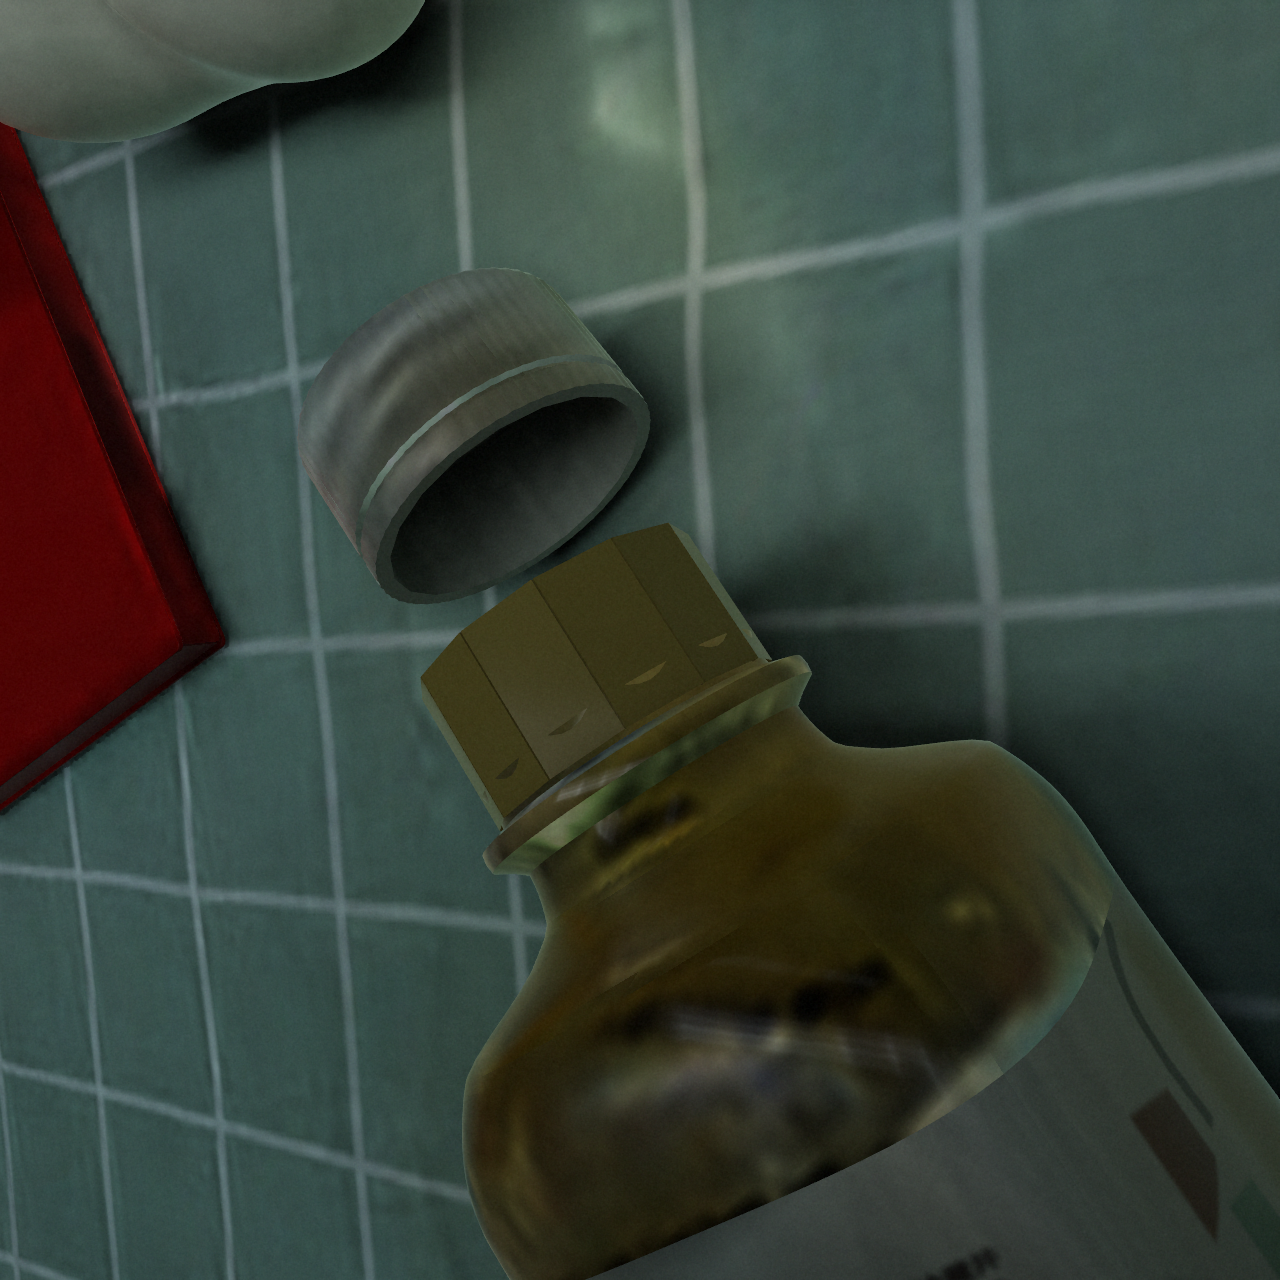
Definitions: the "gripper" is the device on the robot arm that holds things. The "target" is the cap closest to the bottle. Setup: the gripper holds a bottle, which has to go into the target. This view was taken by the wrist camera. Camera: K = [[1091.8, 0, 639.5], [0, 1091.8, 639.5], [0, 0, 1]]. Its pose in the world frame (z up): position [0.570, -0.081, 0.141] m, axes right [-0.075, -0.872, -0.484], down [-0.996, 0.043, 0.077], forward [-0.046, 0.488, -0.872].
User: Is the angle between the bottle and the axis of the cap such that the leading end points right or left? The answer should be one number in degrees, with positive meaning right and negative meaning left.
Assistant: +3.5

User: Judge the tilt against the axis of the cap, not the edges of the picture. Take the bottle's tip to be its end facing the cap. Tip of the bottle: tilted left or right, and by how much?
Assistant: Right by 3.5°
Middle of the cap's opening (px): x=519, y=501
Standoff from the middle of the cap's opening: 19.3 mm

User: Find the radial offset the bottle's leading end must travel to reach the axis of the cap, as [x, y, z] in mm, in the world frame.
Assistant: [-0.8, 0.6, -11.4]

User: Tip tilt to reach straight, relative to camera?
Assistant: 5.0° away from the camera.

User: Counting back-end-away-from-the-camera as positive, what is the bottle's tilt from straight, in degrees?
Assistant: 5.0 degrees

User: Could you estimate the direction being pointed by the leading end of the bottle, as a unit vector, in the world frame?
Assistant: [0.86, 0.52, 0.03]

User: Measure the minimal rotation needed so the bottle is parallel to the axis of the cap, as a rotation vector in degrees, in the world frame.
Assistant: [-2, 2, 5]

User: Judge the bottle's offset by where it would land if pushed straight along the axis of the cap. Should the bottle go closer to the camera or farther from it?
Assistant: Farther

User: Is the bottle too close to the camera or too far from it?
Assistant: Too close
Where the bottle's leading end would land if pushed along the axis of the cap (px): x=467, y=491
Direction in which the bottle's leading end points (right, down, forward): [-0.53, -0.83, 0.19]
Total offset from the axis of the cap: 11.5 mm
